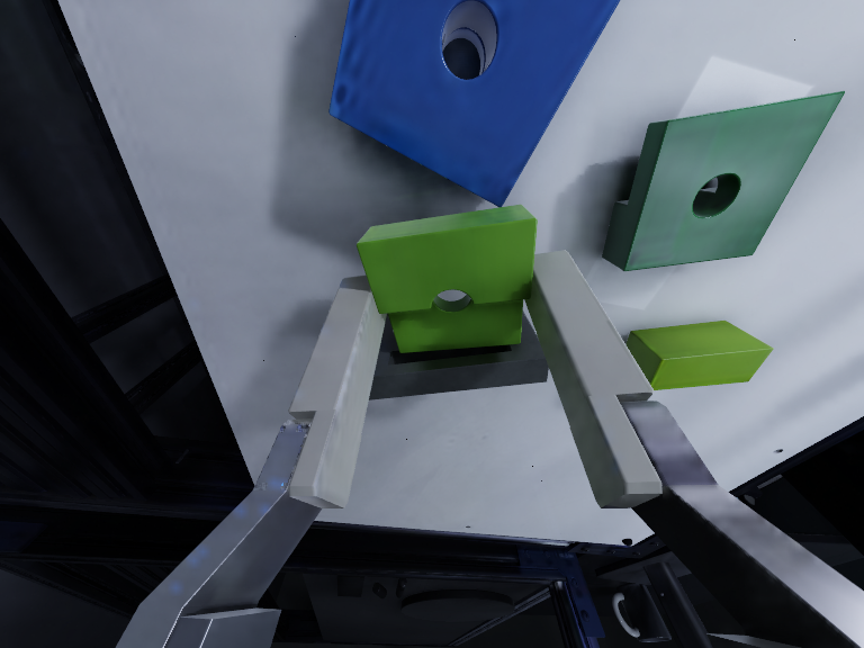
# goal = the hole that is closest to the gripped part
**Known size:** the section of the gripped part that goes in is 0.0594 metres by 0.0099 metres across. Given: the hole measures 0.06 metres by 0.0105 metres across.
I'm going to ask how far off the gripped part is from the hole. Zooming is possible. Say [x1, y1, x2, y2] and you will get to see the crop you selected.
[360, 190, 590, 420]
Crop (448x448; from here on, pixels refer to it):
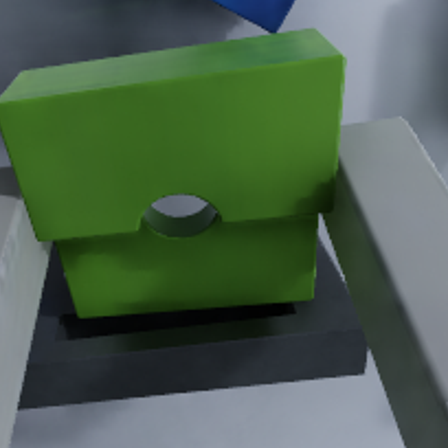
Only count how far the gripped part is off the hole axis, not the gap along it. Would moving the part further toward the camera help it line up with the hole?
Yes
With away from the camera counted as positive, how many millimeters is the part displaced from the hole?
4 mm
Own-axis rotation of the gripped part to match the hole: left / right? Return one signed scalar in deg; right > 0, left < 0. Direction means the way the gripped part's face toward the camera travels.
+3
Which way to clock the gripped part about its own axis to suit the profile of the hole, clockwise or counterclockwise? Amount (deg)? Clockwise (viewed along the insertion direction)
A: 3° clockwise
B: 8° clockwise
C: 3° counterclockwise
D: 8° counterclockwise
C
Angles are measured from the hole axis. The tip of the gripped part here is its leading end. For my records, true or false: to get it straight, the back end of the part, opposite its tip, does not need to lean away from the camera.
False
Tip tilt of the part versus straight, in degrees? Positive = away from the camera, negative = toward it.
+2°
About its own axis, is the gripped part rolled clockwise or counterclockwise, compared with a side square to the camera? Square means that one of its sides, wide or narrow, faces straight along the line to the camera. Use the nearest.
Clockwise
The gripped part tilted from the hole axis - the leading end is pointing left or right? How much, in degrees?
0°
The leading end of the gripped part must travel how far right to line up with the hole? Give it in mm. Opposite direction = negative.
-6
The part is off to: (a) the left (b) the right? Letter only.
b
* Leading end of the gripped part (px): x=191, y=297
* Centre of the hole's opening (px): x=171, y=314
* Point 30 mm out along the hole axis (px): x=155, y=211
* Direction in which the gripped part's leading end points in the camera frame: [0.15, 0.80, 0.58]
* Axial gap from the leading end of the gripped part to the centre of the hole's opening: 1 mm
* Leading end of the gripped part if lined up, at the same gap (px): x=171, y=310
